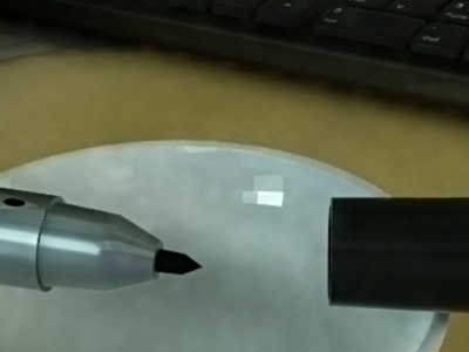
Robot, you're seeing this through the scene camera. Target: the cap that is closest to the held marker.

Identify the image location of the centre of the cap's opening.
[330, 252]
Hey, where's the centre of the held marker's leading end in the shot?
[202, 267]
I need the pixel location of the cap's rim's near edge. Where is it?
[330, 252]
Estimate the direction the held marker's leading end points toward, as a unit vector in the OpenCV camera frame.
[0.95, 0.17, -0.27]
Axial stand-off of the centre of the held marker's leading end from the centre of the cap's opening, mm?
18.7 mm
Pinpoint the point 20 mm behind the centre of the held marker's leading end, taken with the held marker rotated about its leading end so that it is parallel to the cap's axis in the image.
[72, 266]
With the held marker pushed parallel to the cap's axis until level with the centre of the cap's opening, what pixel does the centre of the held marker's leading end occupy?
[329, 267]
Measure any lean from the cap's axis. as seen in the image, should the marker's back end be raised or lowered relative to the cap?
it should be lowered.
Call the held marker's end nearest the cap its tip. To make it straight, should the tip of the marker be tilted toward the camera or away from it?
The tip should be tilted 6° away from the camera.
